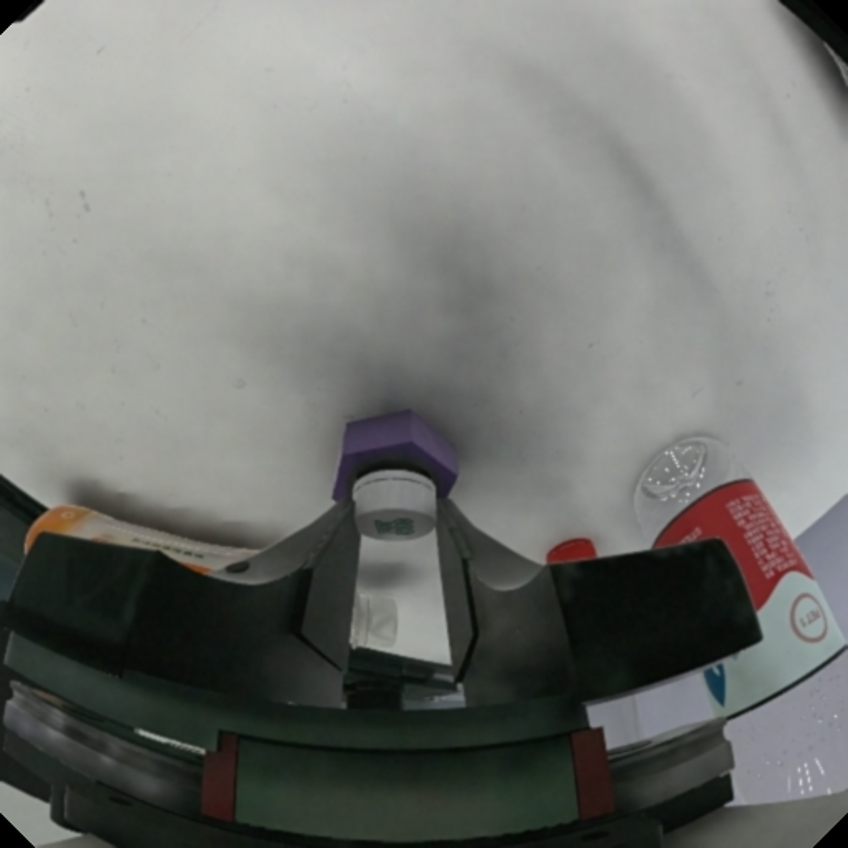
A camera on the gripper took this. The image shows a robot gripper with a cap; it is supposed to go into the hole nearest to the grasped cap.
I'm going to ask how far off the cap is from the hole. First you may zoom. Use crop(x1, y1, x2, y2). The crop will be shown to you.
crop(290, 420, 460, 590)
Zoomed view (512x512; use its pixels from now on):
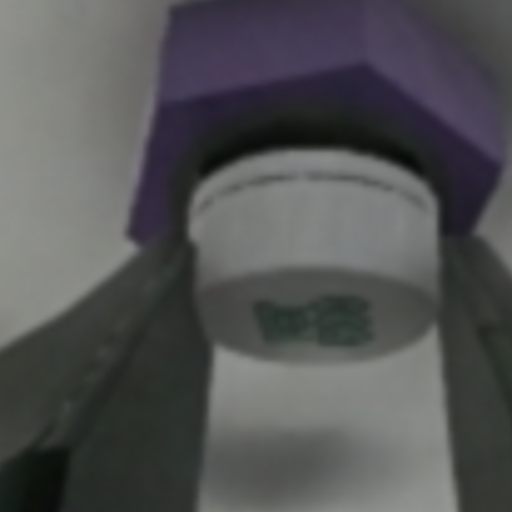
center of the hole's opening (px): [311, 206]
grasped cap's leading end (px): [314, 213]
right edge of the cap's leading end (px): [435, 214]
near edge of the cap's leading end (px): [314, 149]
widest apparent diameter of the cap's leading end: 244 px
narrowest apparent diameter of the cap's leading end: 118 px
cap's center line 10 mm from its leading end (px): [313, 287]
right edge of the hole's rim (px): [432, 206]
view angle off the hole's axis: 48 degrees
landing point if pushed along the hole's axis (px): [314, 189]
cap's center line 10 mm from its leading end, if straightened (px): [314, 277]
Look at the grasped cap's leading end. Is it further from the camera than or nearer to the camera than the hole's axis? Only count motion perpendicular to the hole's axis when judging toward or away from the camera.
nearer
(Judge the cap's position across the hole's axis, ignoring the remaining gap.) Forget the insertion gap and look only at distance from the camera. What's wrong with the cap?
Too close to the camera.
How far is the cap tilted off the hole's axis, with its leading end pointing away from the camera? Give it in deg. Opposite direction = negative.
-13
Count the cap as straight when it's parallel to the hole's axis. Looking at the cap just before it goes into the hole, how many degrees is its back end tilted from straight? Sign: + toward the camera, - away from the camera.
-13°
